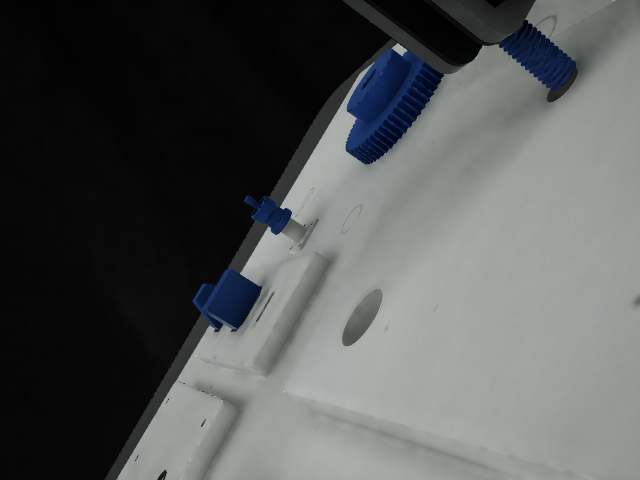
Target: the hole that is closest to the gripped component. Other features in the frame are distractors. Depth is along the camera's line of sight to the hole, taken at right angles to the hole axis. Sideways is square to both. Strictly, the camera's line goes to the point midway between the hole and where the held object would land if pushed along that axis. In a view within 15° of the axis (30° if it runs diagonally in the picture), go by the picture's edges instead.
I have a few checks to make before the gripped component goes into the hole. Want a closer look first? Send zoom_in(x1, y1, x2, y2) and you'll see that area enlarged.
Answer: zoom_in(480, 0, 610, 130)
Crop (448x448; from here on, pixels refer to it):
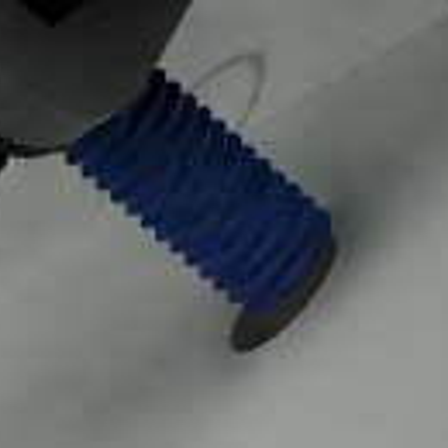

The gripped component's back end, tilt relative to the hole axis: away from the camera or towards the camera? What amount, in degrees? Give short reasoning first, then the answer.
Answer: Leading end at [287, 264]
10 mm back along its center line: [171, 165]
If it were straight, that would be at [169, 170]
The difference has a component of 2.0 px away from the camera
At about 4.8 px/mm, that's 2.0 / 4.8 = 0.4 mm
Its back end leans asin(0.4 / 10) = 2° that way, so its leading end points towards the camera
=> 2° away

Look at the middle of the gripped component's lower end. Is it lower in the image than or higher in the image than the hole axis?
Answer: Higher

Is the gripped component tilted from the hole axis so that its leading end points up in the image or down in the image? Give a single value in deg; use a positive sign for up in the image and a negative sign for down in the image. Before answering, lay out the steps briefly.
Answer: Leading end at [287, 264]
10 mm back along its center line: [171, 165]
If it were straight, that would be at [169, 170]
The difference has a component of 5.3 px up in the image
At about 17.02 px/mm, that's 5.3 / 17.02 = 0.3 mm
Its back end leans asin(0.3 / 10) = 2° that way, so its leading end points down in the image
=> -2
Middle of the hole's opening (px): [281, 292]
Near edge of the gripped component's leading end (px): [303, 277]
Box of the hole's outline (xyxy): [230, 233, 334, 350]
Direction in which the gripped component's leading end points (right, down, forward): [0.79, 0.58, 0.21]
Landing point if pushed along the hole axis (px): [304, 278]
